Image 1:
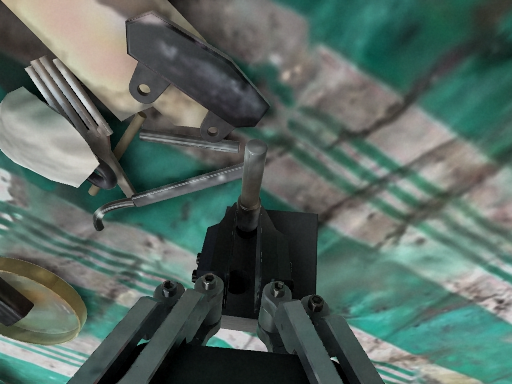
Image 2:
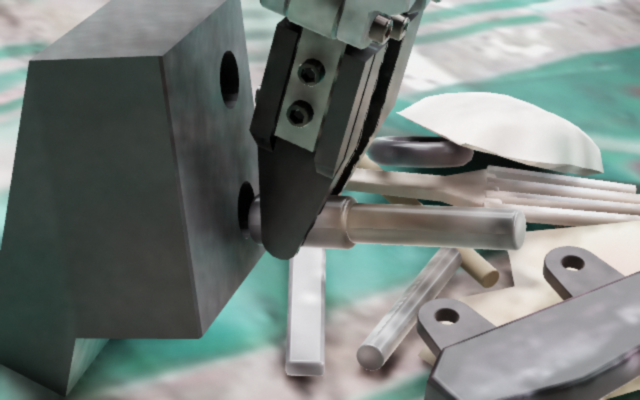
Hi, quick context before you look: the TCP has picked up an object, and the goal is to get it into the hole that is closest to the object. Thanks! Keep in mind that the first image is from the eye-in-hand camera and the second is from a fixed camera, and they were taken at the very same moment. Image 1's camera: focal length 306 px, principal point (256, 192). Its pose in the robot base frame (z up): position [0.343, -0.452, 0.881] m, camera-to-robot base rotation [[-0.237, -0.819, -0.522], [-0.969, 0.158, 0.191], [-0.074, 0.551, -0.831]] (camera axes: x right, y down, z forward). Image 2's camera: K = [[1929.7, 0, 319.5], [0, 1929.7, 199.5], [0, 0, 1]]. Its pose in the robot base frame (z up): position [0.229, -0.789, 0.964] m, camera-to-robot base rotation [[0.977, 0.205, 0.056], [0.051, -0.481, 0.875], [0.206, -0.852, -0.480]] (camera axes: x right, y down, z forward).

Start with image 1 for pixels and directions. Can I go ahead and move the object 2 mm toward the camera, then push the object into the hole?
No. Tilt the object's tail end 7° left and 2° away from the camera, pivoting on its leading end. Then make that move, and slide it straight in.
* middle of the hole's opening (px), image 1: (247, 228)
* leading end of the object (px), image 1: (247, 223)
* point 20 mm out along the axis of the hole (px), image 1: (243, 209)
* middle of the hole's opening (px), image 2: (246, 209)
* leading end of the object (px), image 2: (257, 218)
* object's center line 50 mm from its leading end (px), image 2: (468, 227)
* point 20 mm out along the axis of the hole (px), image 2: (332, 208)
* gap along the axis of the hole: 2 mm
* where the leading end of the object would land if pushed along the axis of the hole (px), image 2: (248, 218)
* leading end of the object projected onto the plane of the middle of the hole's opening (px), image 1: (247, 225)
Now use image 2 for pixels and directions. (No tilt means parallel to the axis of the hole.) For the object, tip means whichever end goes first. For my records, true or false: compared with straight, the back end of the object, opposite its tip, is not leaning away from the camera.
True
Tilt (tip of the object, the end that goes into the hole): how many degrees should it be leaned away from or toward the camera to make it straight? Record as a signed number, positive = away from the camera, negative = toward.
-7°
